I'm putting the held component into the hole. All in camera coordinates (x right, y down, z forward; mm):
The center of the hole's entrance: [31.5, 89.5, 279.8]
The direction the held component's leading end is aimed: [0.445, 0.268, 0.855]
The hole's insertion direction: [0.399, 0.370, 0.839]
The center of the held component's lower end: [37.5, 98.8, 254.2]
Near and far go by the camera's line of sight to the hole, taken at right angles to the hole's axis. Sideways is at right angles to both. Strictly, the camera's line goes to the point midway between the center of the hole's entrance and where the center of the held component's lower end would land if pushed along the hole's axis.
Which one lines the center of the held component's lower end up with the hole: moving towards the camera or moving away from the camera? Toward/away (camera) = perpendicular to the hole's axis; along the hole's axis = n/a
Away
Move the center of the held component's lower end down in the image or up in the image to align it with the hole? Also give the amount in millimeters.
14.8 mm up
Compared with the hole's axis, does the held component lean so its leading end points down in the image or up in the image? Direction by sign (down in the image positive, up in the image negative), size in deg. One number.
-6
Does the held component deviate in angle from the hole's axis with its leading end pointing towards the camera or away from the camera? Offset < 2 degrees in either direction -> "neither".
neither
